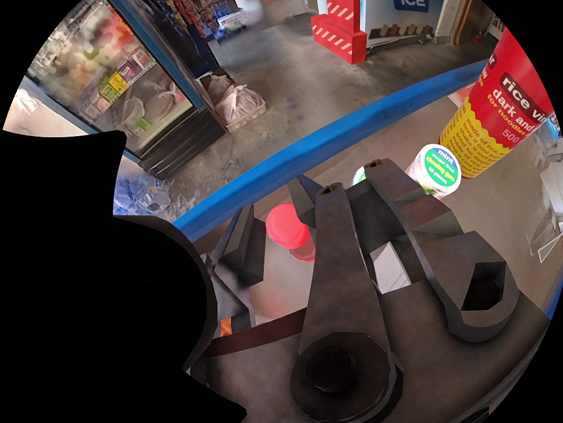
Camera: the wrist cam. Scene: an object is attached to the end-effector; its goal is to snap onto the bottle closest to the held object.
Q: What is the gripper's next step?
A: Swing the object's back end 7 degrees to the right and 9 degrees toward the bottom of the picture, pivoting on its leading end. Shift the object 7 mm to the right and 10 mm toward the bottom of the picture. Then push it straight on.
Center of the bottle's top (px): (302, 243)
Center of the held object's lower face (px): (292, 229)
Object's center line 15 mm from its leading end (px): (286, 223)
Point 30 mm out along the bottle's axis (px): (296, 239)
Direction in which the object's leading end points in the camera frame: [0.33, 0.37, 0.87]
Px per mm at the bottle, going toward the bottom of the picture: 1.3
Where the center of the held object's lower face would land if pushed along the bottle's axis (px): (293, 230)
